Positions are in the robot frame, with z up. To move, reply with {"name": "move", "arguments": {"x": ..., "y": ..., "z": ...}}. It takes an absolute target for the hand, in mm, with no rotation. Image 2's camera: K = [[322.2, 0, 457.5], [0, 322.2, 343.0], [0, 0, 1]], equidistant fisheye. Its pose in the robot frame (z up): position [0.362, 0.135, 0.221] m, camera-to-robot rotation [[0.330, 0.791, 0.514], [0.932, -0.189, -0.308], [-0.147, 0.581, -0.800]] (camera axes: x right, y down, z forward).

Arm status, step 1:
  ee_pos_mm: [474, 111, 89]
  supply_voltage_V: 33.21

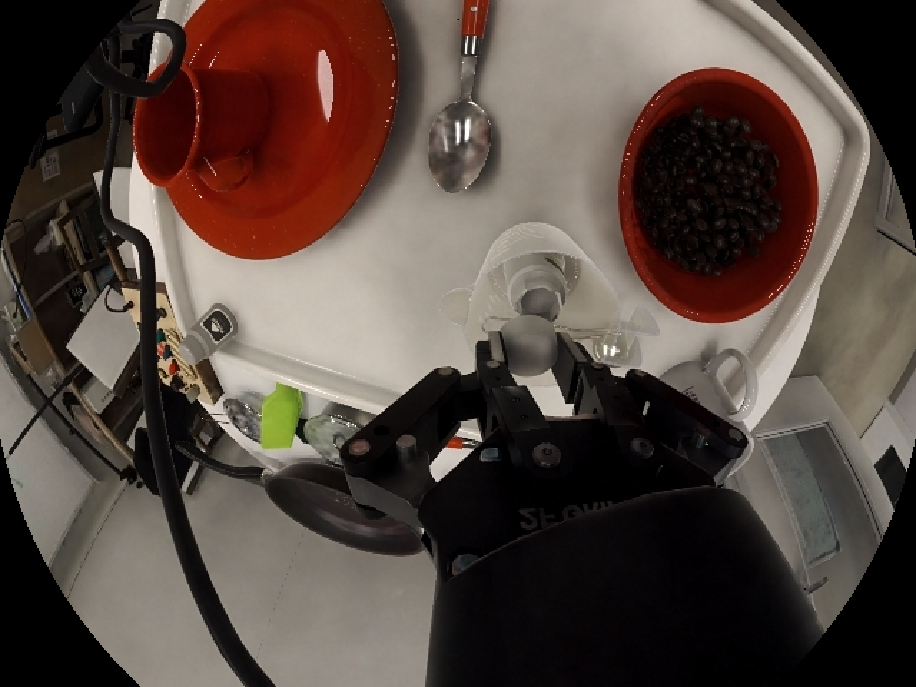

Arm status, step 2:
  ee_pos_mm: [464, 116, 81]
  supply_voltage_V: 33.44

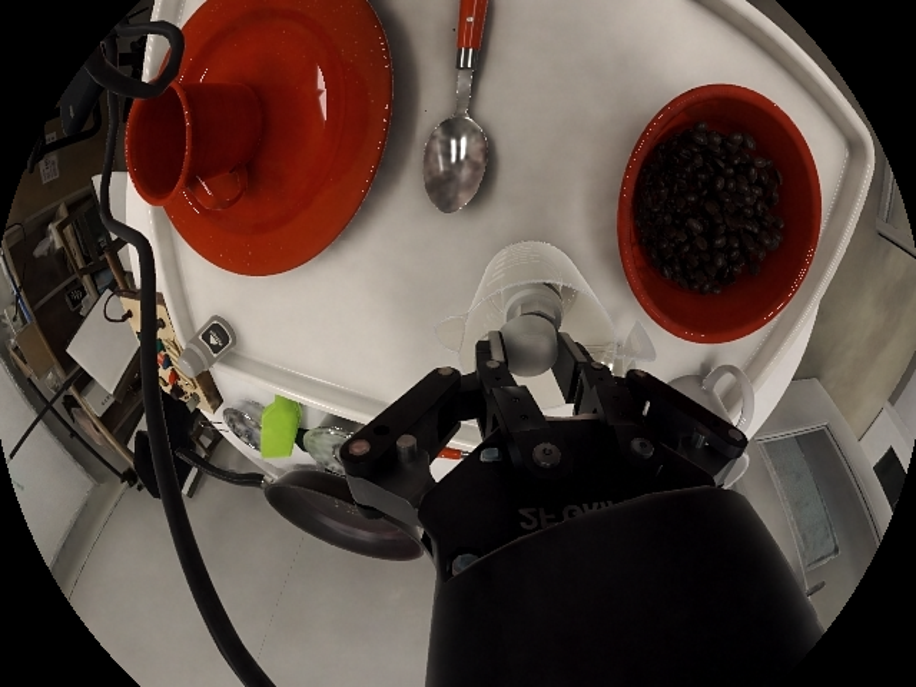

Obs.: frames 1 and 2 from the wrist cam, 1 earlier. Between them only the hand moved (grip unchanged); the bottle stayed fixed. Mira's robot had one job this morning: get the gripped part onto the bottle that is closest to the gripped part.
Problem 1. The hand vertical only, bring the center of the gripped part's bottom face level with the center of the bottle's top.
{"name": "move", "arguments": {"x": 464, "y": 116, "z": 75}}

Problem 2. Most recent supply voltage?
33.44 V

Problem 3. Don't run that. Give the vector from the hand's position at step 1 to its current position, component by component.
[-10, 5, -8]
